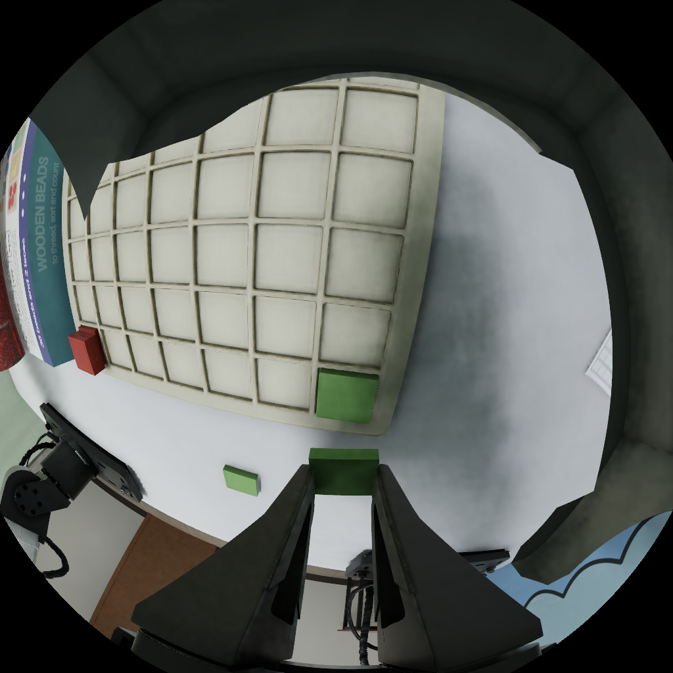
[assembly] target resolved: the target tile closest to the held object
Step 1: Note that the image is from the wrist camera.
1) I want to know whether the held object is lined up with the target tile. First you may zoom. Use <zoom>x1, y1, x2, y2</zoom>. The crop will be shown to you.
<zoom>240, 270, 450, 480</zoom>
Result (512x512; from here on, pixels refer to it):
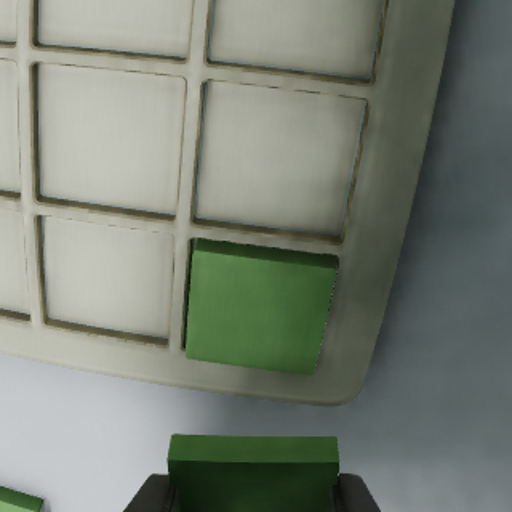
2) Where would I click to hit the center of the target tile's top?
[256, 317]
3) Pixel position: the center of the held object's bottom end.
[253, 485]
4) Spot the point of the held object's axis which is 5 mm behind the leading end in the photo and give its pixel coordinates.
[253, 509]
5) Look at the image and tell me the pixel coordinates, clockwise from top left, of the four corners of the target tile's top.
[191, 249], [338, 268], [314, 376], [183, 359]
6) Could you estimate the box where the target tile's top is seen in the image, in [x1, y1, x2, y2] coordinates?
[183, 249, 338, 376]
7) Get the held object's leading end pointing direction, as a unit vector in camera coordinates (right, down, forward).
[0.05, -0.40, 0.91]
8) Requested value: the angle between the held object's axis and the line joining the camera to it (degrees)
52.8°
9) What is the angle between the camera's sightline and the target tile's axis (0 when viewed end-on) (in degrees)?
37.8°
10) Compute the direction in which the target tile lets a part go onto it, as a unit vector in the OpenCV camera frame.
[0.10, -0.40, 0.91]
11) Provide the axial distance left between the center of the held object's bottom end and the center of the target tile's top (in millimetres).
27 mm
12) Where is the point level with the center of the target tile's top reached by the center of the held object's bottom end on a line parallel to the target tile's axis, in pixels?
[264, 376]
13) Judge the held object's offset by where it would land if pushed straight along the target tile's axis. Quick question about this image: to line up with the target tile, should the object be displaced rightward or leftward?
It should be displaced leftward.
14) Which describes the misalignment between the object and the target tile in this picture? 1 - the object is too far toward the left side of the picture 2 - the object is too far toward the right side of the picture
2
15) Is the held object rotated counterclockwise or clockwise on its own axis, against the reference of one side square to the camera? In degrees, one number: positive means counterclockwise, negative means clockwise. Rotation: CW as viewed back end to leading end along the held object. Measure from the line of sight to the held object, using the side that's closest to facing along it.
+0.8
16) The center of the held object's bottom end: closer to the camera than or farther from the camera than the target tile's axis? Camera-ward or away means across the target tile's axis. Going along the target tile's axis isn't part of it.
Farther
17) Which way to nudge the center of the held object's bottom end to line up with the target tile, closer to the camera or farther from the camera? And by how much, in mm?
Closer, 14 mm
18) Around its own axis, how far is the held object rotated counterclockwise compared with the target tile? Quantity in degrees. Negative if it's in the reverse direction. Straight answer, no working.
+6.4
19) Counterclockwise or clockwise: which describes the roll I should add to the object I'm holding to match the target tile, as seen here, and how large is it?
Clockwise, 6.4°.
